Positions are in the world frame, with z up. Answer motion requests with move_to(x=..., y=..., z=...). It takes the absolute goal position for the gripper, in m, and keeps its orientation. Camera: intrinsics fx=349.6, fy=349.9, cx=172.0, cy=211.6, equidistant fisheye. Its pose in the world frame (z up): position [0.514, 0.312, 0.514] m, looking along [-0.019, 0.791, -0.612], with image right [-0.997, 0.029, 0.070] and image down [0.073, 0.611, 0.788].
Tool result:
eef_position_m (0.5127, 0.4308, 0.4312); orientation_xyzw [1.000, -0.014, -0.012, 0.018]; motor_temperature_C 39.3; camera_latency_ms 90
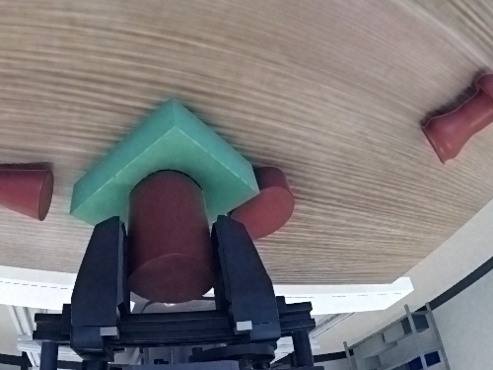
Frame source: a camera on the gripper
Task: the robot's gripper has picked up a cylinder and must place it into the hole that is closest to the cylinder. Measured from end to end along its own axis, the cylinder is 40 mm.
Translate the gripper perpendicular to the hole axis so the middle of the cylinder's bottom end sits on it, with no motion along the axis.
move_to(x=0.5125, y=0.4339, z=0.4312)
